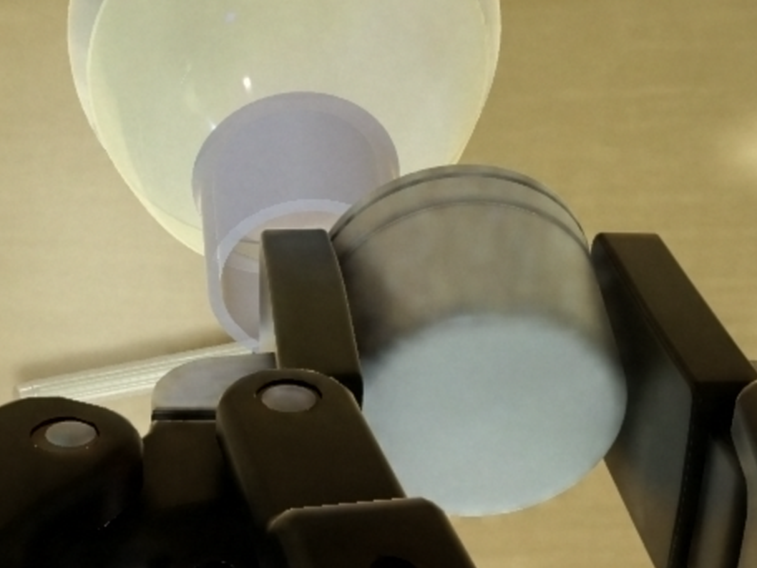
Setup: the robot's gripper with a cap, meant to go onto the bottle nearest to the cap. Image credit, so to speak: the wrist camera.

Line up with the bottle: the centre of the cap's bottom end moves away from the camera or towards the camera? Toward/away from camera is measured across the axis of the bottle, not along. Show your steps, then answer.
Leading end at (448, 274), bottle at (310, 285)
Gap along the axis ≈ 6.5 mm
Pushed straight on, it lands at (440, 241)
Its miss has a component of 21.0 px towards the camera
Scale that way ≈ 6.72 px/mm
Offset = 21.0 / 6.72 = 3.1 mm
=> away

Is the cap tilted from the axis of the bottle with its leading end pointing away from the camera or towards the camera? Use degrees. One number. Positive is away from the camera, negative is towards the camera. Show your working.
Leading end at (448, 274)
20 mm back along its center line: (474, 392)
If it were straight, that would be at (475, 390)
The difference has a component of 1.7 px away from the camera
At about 7.23 px/mm, that's 1.7 / 7.23 = 0.2 mm
Its back end leans asin(0.2 / 20) = 1° that way, so its leading end points towards the camera
=> -1

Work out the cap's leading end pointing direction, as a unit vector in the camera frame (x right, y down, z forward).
[0.01, -0.58, 0.82]

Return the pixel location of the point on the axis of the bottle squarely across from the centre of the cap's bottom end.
(313, 318)

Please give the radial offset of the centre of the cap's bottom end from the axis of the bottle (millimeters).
16.4 mm
